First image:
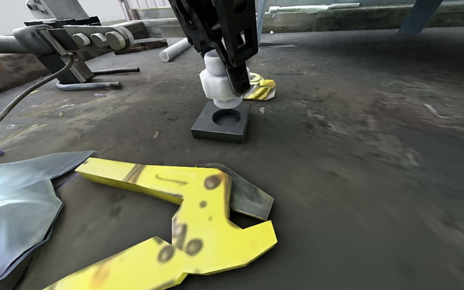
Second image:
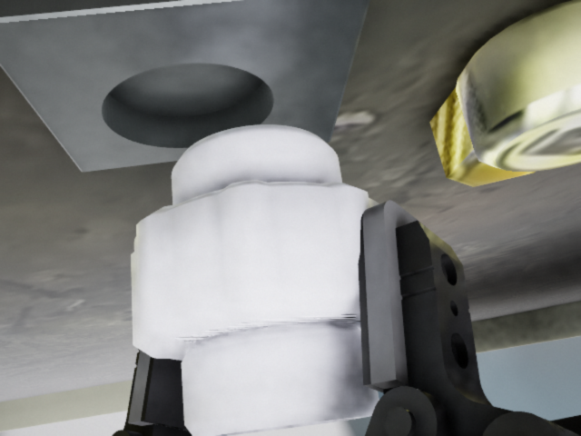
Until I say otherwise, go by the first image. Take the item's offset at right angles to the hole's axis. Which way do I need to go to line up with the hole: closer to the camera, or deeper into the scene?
Closer to the camera.
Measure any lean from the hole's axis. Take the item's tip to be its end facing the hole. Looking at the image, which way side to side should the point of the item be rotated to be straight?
Left
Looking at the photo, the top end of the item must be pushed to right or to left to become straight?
right
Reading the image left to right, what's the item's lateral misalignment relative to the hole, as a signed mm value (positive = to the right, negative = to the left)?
+4.5 mm
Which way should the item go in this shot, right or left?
It should go left.
